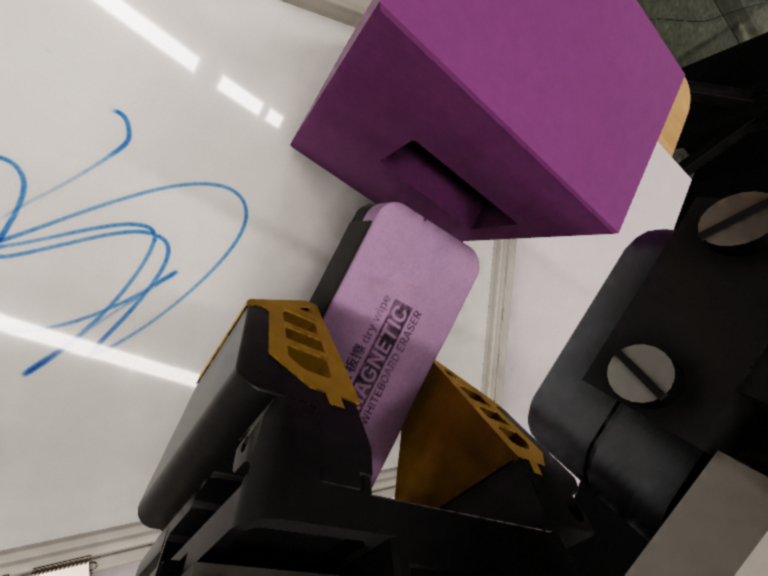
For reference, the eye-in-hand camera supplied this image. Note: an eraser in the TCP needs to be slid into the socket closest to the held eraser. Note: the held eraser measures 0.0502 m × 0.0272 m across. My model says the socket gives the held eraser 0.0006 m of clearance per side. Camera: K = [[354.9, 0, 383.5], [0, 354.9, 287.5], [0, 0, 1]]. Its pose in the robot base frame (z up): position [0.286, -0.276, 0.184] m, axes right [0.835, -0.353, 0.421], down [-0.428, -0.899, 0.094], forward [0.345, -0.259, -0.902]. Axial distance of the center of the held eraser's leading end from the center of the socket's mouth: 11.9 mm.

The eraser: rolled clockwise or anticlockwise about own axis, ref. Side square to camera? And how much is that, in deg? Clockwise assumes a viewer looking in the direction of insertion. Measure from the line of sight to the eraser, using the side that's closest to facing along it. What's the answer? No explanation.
26 degrees clockwise

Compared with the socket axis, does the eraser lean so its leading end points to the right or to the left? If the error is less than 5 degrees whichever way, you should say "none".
none

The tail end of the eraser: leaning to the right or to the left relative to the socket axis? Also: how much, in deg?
1 degree left

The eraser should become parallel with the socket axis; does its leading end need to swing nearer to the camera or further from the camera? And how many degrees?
5 degrees further

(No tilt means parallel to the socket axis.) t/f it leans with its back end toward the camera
false

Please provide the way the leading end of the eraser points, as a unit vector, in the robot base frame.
[0.77, 0.63, 0.08]

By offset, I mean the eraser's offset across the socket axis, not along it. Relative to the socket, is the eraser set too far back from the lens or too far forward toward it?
Too far back from the lens, 10.2 mm.

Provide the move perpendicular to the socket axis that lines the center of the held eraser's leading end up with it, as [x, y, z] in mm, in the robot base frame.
[-1.6, 2.1, 10.1]

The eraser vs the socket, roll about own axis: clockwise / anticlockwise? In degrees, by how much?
1 degree clockwise

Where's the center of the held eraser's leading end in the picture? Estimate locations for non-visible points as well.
[424, 224]

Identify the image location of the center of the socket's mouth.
[447, 192]

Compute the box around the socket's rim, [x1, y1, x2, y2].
[378, 139, 519, 229]

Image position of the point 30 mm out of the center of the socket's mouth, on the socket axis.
[412, 262]

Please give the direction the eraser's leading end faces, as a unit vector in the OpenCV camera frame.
[0.45, -0.89, 0.03]

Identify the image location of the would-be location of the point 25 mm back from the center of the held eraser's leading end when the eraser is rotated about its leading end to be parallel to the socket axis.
[397, 279]

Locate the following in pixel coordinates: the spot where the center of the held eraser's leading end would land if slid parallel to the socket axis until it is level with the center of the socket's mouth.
[437, 199]
